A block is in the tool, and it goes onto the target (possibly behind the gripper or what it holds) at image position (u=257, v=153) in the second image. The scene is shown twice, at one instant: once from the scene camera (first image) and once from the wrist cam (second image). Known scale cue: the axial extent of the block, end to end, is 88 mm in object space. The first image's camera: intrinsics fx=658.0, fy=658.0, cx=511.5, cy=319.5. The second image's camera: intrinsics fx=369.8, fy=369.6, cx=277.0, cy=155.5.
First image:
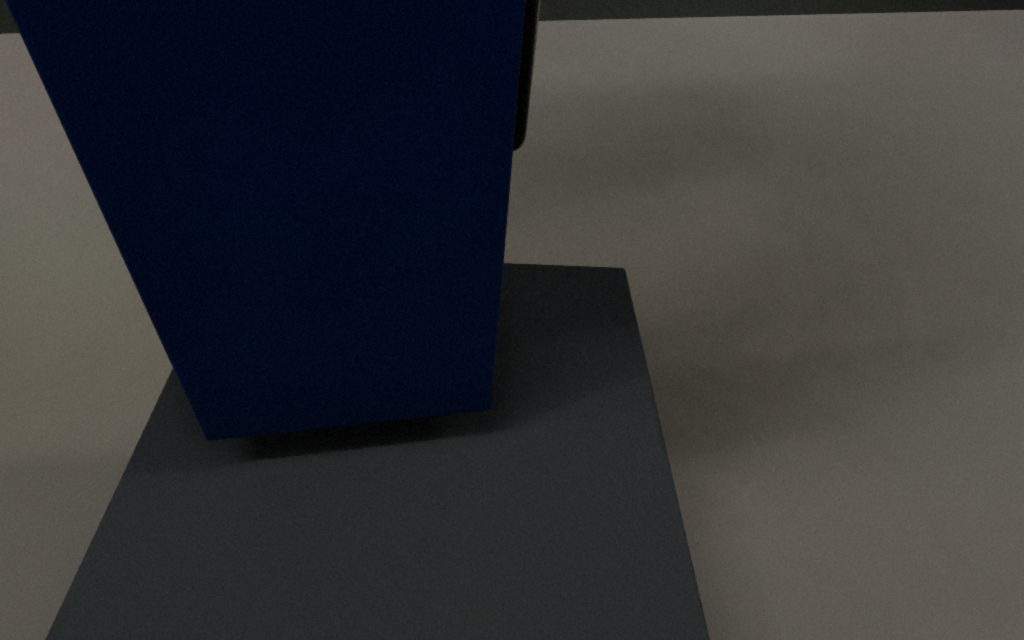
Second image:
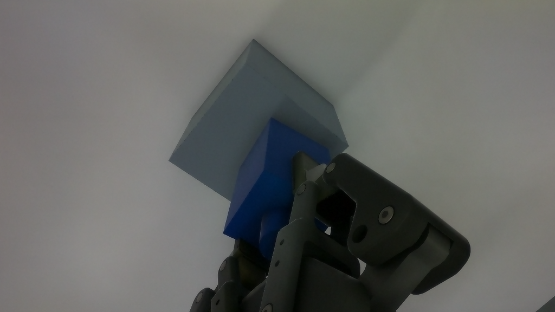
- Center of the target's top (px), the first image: (412, 417)
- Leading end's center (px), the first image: (351, 325)
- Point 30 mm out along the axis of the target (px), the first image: (404, 290)
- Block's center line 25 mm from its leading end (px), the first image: (334, 213)
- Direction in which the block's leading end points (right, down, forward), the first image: [-0.07, 0.70, 0.71]
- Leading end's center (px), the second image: (283, 159)
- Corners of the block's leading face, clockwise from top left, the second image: (270, 116), (329, 148), (294, 197), (238, 168)
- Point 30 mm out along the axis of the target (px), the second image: (255, 175)
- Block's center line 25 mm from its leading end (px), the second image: (282, 177)
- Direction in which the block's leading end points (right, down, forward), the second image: [0.03, -0.45, 0.89]
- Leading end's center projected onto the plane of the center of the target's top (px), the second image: (283, 152)
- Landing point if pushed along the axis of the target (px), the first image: (356, 360)

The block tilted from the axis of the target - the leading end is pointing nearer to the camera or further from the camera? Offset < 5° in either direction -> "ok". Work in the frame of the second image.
ok

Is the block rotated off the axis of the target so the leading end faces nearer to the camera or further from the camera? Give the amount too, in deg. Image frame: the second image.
1° further

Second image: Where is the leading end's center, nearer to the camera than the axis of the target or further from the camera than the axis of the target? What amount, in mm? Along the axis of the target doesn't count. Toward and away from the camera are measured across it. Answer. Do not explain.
1.4 mm nearer

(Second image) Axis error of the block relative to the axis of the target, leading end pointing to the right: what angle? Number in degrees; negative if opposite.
2

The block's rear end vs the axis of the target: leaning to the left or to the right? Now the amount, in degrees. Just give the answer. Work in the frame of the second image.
2° left

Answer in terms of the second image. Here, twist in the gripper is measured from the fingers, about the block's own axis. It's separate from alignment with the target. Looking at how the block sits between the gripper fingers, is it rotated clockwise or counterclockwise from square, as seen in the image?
Counterclockwise

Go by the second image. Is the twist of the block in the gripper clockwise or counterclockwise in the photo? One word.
counterclockwise

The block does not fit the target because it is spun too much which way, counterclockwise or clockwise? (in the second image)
counterclockwise

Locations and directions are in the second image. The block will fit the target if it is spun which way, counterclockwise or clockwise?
clockwise

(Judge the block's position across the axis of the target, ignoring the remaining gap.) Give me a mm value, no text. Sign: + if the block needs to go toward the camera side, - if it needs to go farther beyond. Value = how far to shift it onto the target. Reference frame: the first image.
15.3

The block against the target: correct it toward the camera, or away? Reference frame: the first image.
toward the camera

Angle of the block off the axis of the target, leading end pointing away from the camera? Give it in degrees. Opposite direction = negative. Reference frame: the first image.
2

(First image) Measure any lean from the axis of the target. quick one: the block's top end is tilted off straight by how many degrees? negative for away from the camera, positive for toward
+2°

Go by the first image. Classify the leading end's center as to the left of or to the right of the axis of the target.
Left

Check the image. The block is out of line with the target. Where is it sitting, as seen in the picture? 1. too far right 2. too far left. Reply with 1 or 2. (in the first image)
2
